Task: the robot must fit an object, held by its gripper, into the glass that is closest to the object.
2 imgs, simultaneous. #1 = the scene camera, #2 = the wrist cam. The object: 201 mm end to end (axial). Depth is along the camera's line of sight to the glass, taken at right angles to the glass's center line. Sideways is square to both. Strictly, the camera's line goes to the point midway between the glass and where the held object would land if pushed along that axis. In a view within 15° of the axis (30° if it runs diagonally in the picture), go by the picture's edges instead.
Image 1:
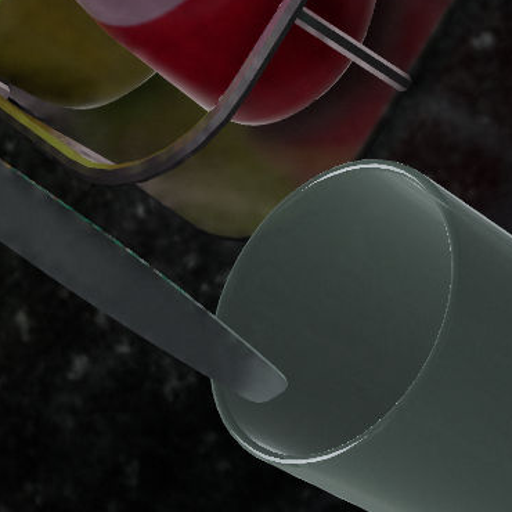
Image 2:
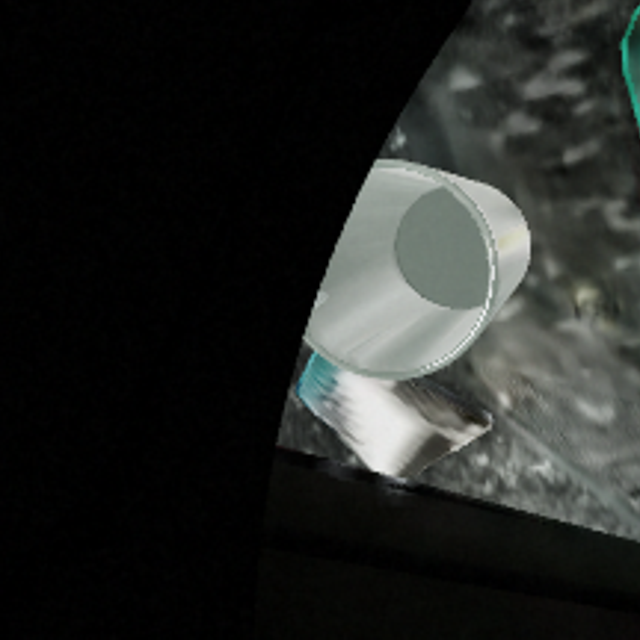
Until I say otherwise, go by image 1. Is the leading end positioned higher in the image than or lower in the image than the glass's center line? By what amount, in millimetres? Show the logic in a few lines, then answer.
Leading end at (276, 394), glass at (330, 309)
Gap along the axis ≈ 2.9 mm
Pushed straight in, it lands at (285, 399)
Its miss has a component of 100.2 px toward the bottom of the picture
Scale that way ≈ 4.91 px/mm
Offset = 100.2 / 4.91 = 20.4 mm
Answer: lower, 20.4 mm
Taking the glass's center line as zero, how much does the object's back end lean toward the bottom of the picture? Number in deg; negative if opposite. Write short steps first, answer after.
Leading end at (276, 394)
50 mm back along its center line: (111, 285)
If it were straight, that would be at (107, 306)
The difference has a component of 19.9 px toward the top of the picture
At about 5.2 px/mm, that's 19.9 / 5.2 = 3.8 mm
Its back end leans asin(3.8 / 50) = 4° that way, so its leading end points toward the bottom of the picture
Answer: -4
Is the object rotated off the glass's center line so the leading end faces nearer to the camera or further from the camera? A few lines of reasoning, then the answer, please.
Leading end at (276, 394)
50 mm back along its center line: (111, 285)
If it were straight, that would be at (107, 306)
The difference has a component of 7.9 px further from the camera
At about 3.31 px/mm, that's 7.9 / 3.31 = 2.4 mm
Its back end leans asin(2.4 / 50) = 3° that way, so its leading end points nearer to the camera
Answer: nearer
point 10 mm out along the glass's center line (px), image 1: (298, 291)
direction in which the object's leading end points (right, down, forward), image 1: [0.62, 0.46, 0.63]
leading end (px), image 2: (316, 291)
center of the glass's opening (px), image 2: (380, 270)
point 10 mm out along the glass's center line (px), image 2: (372, 273)
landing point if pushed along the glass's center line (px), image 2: (319, 290)
